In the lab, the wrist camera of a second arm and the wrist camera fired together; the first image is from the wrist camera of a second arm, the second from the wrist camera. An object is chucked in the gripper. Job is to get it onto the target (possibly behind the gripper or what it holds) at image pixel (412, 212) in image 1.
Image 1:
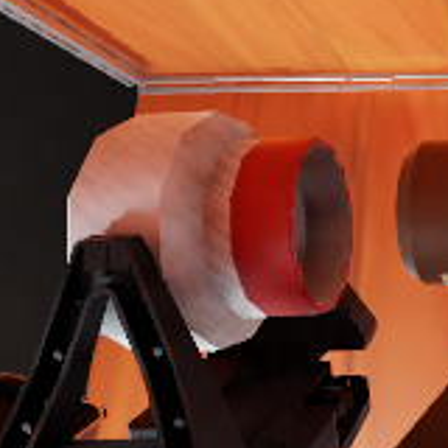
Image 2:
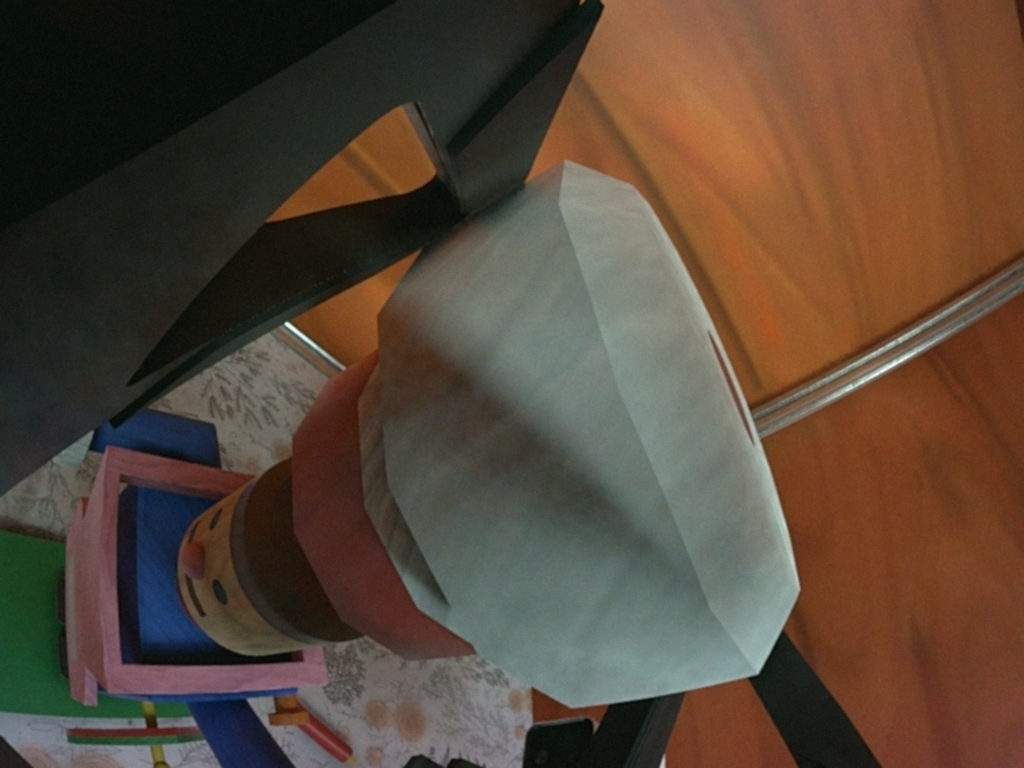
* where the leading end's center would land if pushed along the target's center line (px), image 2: (325, 546)
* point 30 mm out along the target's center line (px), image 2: (433, 501)
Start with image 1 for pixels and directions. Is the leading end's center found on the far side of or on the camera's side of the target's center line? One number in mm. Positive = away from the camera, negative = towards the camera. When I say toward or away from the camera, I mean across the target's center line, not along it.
3
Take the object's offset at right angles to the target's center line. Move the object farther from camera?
No
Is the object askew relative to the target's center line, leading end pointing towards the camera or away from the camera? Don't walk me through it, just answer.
away
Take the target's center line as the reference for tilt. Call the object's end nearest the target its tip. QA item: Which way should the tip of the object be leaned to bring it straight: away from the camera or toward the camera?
The tip should be leaned 2.4° toward the camera.
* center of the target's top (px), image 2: (340, 541)
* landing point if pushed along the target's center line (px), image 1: (414, 224)
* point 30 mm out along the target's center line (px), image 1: (319, 212)
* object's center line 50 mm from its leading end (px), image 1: (172, 232)
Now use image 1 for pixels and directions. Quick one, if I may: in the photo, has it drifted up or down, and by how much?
Down, 4 mm
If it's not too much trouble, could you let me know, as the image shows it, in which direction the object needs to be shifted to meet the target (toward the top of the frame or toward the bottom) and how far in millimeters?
Toward the top of the frame, 4 mm
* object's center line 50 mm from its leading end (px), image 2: (669, 413)
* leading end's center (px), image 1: (325, 224)
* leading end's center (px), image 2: (415, 508)
